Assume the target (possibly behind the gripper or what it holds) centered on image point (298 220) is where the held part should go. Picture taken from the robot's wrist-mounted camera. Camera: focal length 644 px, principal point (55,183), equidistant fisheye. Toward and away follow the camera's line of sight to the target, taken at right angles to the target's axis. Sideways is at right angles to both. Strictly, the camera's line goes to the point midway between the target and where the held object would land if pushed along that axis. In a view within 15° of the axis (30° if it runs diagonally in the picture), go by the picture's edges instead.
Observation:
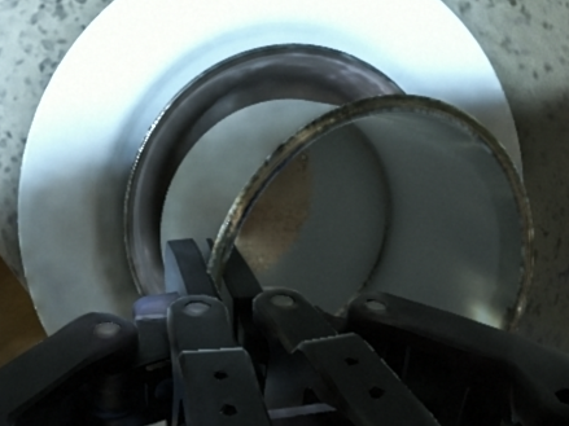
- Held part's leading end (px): (282,226)
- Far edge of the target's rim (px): (417,299)
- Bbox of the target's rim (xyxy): [129, 50, 443, 377]
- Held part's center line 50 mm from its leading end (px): (342,265)
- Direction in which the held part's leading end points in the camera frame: [-0.03, -0.16, 0.99]
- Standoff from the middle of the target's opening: 9.6 mm
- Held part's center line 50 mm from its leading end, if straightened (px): (325,256)
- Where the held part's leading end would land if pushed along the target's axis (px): (276,222)
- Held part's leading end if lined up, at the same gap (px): (305,224)

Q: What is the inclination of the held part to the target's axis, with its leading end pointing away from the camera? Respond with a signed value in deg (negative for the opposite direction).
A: -7

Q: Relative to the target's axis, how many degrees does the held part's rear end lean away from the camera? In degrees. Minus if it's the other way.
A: 7

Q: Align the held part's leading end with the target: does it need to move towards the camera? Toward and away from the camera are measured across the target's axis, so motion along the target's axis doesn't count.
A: No
